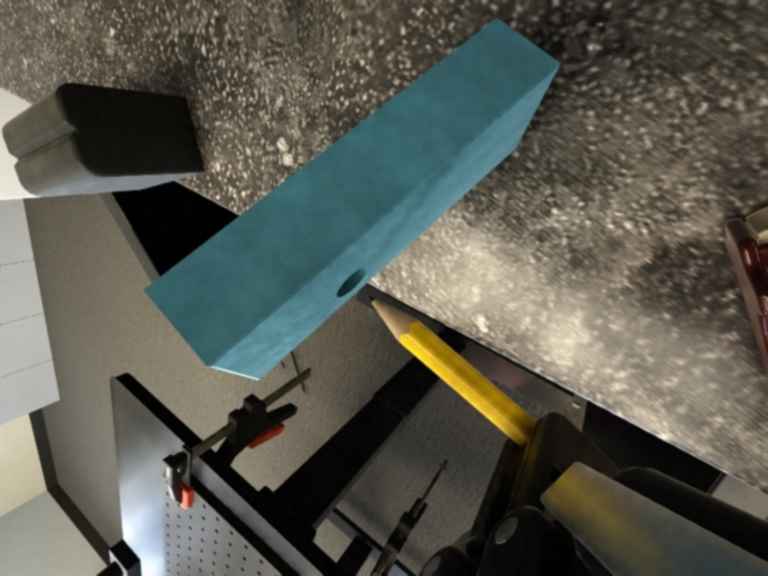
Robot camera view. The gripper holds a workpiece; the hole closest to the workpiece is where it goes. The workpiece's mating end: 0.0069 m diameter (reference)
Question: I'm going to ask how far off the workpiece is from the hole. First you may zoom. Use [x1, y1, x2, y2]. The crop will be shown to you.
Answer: [300, 200, 460, 360]
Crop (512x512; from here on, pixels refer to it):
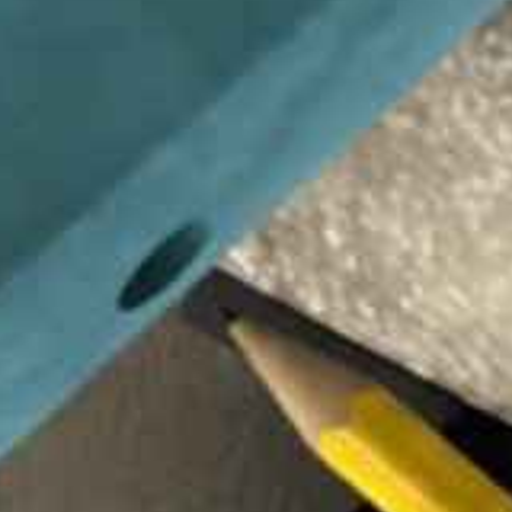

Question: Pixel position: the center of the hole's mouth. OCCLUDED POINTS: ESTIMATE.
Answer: (168, 262)

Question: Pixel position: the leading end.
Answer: (215, 304)

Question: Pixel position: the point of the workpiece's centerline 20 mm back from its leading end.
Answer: (399, 462)

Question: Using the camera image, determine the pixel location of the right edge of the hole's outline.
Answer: (216, 215)

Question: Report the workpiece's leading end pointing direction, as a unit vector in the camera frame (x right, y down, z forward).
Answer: [-0.76, -0.65, 0.08]

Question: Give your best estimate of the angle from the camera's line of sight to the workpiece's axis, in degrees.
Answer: 84 degrees

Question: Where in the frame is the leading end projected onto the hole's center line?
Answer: (207, 302)

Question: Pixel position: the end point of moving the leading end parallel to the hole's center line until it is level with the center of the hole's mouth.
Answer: (177, 266)

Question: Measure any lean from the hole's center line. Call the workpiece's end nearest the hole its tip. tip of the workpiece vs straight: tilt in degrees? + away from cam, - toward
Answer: -7°

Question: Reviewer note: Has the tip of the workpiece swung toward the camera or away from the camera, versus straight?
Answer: The tip has swung 7° toward the camera.

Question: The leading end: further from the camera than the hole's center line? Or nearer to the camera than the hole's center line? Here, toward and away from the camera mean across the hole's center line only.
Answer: Further

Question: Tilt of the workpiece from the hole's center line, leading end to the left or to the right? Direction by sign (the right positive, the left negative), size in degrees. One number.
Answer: -4
